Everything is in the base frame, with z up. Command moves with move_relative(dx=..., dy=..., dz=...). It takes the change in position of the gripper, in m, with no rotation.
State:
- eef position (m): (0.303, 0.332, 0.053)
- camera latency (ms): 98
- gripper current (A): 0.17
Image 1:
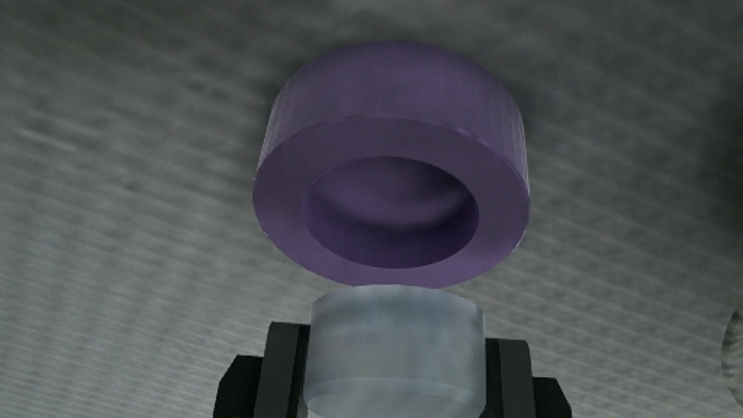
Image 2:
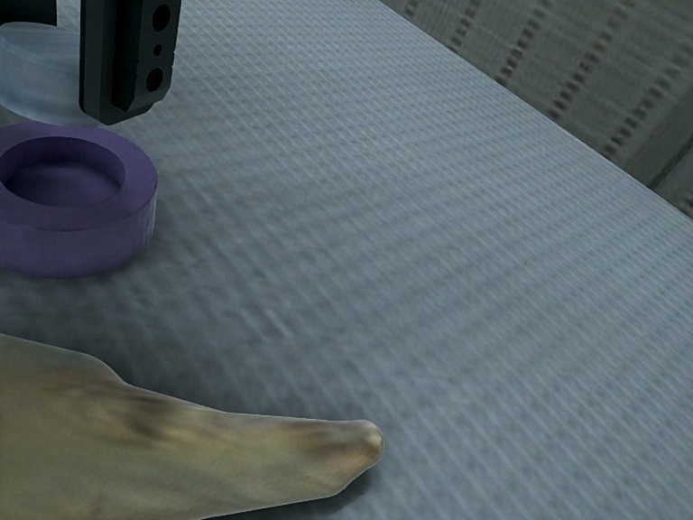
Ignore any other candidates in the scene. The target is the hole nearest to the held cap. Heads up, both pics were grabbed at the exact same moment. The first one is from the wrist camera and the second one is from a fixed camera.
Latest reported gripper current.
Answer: 0.17 A

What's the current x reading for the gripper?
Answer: 0.303 m

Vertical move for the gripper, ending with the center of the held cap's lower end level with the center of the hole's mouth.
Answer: move_relative(dx=0.000, dy=0.000, dz=-0.021)
